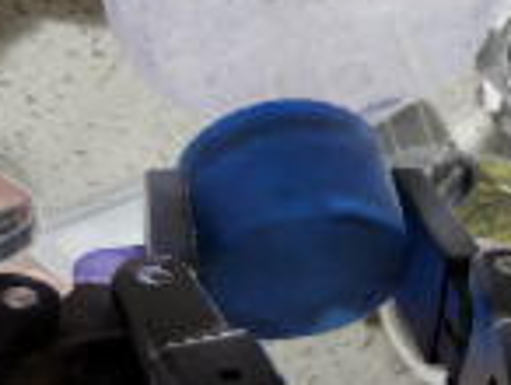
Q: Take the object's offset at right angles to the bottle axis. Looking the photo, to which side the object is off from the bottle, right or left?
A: Left
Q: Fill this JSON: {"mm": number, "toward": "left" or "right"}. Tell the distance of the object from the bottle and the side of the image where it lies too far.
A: {"mm": 19.7, "toward": "left"}
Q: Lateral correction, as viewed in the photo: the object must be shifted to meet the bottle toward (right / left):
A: Right
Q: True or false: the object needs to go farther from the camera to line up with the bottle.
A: True
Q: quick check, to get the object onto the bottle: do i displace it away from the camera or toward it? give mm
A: away from the camera, 10.1 mm
